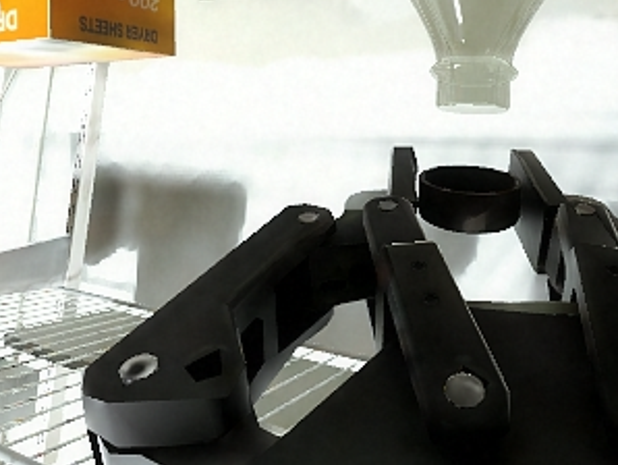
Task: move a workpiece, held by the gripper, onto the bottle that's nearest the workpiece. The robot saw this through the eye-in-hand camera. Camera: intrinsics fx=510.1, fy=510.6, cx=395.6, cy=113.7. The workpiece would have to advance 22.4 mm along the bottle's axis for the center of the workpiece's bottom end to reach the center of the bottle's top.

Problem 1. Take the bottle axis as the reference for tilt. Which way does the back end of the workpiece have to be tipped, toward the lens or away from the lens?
Toward the lens
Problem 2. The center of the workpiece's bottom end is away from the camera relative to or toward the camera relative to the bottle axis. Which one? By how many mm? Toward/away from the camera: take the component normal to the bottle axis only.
Hard to tell from this view: probably between 29.0 mm toward and 8.0 mm toward. I'd look again from closer, or from another side.
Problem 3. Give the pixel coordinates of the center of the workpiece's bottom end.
[469, 178]
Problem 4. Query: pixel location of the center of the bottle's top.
[472, 110]
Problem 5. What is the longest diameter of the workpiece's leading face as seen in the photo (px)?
105
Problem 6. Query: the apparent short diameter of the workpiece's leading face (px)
29
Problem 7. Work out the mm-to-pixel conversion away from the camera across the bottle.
0.4
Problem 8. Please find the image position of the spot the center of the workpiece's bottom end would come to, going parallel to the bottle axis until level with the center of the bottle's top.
[472, 102]
